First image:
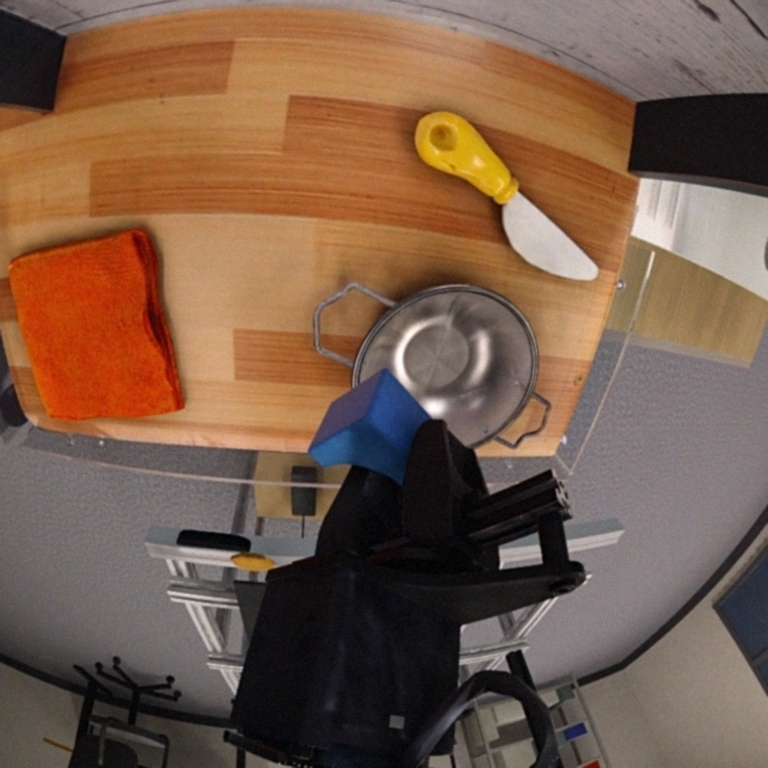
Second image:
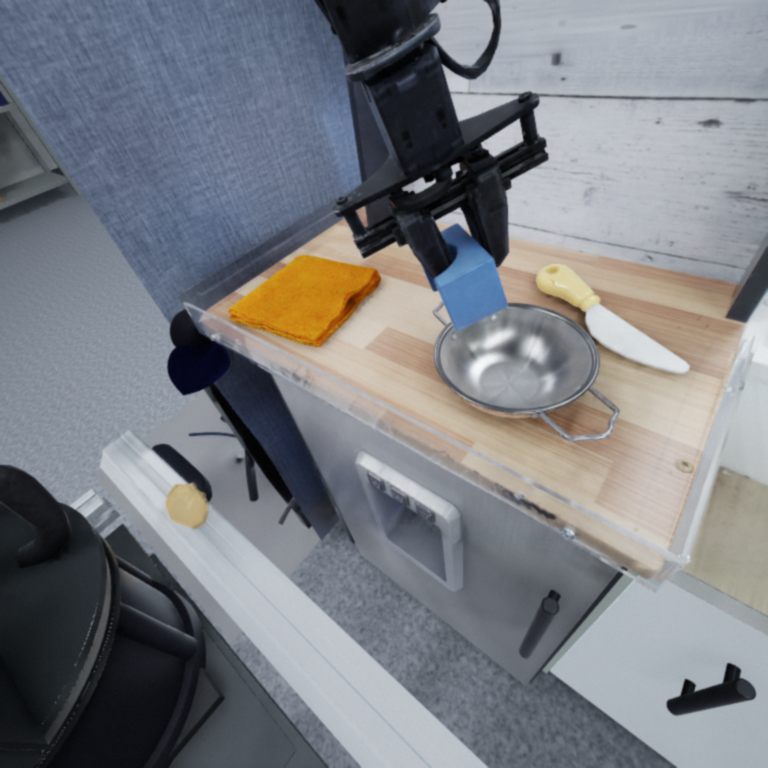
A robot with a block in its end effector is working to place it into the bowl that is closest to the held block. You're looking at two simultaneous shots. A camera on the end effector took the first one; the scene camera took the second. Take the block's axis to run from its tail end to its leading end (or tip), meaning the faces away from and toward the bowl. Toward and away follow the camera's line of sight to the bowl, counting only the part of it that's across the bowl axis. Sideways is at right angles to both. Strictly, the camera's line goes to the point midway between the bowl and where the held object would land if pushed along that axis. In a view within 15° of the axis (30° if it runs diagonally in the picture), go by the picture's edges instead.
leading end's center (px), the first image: (405,436)
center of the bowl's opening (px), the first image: (451,381)
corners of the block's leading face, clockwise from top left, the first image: (329,402), (386,364), (476,466), (419,491)
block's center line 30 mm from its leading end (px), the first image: (392,491)
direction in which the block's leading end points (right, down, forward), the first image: [0.18, -0.54, 0.82]
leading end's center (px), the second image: (465,296)
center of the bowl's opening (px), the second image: (512,351)
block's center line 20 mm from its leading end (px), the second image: (454,266)
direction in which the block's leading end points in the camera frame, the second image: [0.44, 0.68, 0.59]
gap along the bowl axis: 36.5 mm
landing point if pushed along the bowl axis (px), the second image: (465,343)
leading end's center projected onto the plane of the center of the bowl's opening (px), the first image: (391,391)

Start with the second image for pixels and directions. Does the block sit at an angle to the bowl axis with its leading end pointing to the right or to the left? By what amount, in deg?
right, 18.5 degrees

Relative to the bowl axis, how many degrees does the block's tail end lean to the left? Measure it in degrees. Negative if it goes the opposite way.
+18.5

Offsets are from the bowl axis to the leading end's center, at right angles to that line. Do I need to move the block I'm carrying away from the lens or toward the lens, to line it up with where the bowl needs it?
I need to move it toward the lens.

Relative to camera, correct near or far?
Near

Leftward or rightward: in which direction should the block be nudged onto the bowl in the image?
Rightward

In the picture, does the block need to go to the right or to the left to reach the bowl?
It needs to go to the right.
